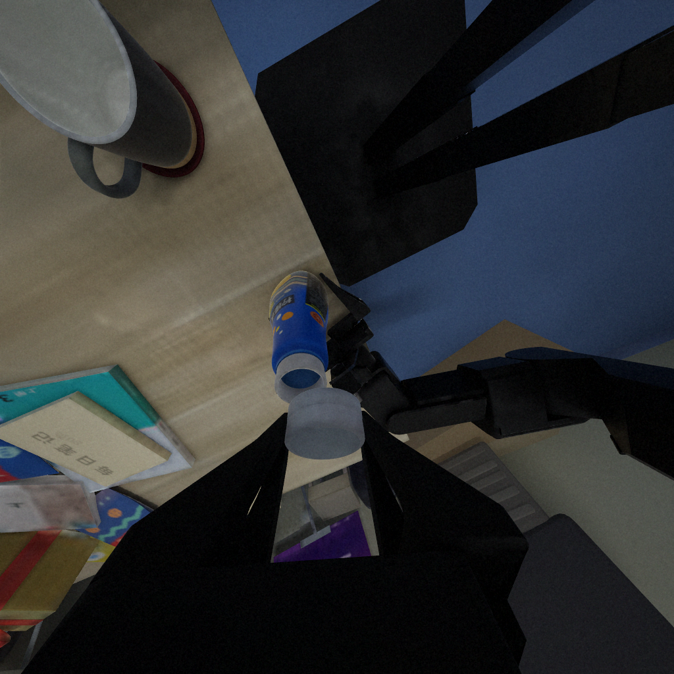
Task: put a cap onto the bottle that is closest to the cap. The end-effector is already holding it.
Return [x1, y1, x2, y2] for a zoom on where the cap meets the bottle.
[230, 330, 380, 480]
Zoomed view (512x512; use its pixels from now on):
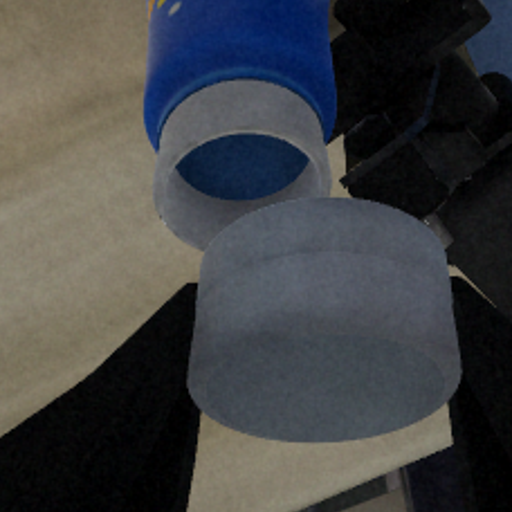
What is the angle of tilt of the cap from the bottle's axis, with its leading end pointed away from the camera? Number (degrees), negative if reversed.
-11
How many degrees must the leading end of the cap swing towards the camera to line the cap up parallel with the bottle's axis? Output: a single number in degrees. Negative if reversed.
-11
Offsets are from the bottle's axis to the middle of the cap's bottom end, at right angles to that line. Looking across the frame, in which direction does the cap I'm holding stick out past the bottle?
To the right.
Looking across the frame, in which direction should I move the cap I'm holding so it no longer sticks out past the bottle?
To the left.
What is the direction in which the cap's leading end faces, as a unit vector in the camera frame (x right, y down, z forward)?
[-0.05, -0.64, 0.77]
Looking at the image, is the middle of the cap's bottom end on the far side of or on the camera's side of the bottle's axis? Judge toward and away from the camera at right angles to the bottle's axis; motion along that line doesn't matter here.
camera's side
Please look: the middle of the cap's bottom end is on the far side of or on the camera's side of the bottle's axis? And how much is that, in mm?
camera's side, 3.2 mm
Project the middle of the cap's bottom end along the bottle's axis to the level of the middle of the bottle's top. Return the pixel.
(311, 174)
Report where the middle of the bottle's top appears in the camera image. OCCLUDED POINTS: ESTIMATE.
(244, 195)
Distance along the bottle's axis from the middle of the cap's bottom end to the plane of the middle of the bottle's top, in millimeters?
24.2 mm
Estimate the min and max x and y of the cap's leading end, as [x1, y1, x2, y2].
[201, 194, 446, 329]
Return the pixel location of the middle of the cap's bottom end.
(325, 269)
